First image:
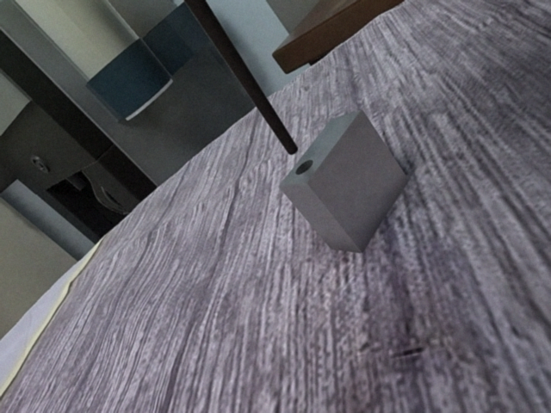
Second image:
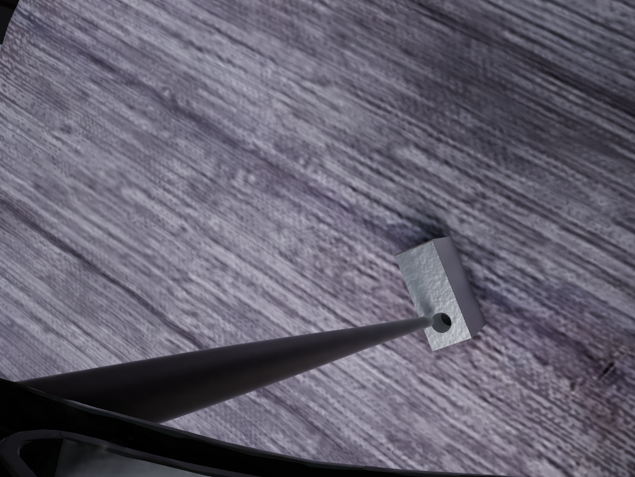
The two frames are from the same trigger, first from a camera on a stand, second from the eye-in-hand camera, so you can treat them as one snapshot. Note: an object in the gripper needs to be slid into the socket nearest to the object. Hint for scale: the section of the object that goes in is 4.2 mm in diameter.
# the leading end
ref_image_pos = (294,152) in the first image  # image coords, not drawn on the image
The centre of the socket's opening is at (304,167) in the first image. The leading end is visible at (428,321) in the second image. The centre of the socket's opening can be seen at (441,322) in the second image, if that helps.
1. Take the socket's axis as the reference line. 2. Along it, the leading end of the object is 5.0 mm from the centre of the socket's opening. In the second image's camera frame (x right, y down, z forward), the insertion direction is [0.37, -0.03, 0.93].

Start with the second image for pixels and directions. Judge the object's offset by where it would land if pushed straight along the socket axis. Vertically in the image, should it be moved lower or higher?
Lower

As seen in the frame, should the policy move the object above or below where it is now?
Below

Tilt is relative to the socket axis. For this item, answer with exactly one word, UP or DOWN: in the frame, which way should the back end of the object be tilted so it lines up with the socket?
DOWN

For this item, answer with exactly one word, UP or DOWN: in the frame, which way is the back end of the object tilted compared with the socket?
UP

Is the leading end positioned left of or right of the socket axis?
Left

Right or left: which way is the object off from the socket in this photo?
It's off to the left.
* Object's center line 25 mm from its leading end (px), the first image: (252,87)
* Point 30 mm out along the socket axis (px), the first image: (247,94)
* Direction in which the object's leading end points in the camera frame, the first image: [0.54, 0.75, 0.39]
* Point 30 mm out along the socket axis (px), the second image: (420,336)
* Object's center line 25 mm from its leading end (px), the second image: (410,325)
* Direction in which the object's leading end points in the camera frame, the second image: [0.37, 0.05, 0.93]
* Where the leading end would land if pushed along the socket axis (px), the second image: (432,319)
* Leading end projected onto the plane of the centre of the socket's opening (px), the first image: (302,163)
